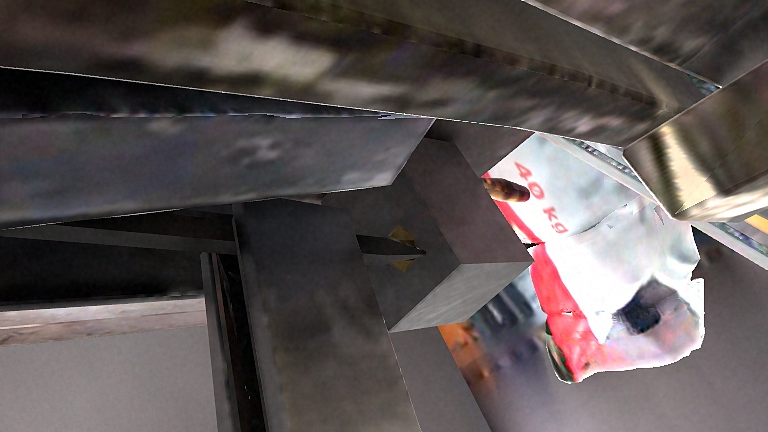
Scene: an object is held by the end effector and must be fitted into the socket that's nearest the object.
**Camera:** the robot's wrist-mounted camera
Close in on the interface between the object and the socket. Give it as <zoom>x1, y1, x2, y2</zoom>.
<zoom>340, 180, 510, 350</zoom>
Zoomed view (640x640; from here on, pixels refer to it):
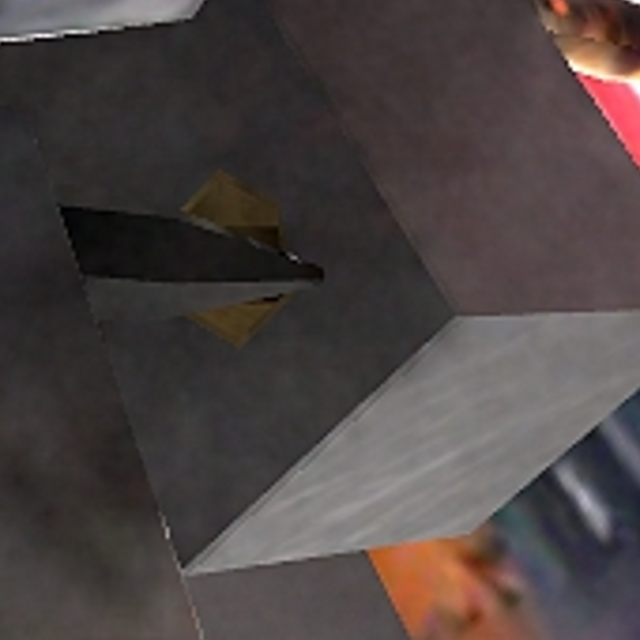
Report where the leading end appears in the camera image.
(321, 276)
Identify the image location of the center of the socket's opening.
(228, 258)
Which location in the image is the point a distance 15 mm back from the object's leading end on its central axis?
(126, 257)
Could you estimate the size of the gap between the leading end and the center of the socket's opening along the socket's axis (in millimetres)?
1.5 mm
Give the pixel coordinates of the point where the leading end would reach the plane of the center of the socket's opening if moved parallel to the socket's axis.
(337, 276)
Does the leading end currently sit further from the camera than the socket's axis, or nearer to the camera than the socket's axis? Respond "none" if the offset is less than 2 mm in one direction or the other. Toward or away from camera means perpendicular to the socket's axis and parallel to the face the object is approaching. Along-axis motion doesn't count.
nearer
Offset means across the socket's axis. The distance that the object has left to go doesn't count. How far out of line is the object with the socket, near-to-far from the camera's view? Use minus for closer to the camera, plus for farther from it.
-9.1 mm
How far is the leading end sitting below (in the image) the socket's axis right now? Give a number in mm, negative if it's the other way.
1.2
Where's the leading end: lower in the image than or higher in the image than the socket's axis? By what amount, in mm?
lower, 1.2 mm
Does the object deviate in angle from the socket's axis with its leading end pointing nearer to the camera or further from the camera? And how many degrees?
nearer, 11°
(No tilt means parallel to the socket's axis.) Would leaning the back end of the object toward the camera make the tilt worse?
No
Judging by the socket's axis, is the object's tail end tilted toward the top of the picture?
yes
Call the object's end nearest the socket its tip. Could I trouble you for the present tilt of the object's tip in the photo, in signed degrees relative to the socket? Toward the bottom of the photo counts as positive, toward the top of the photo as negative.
+5°
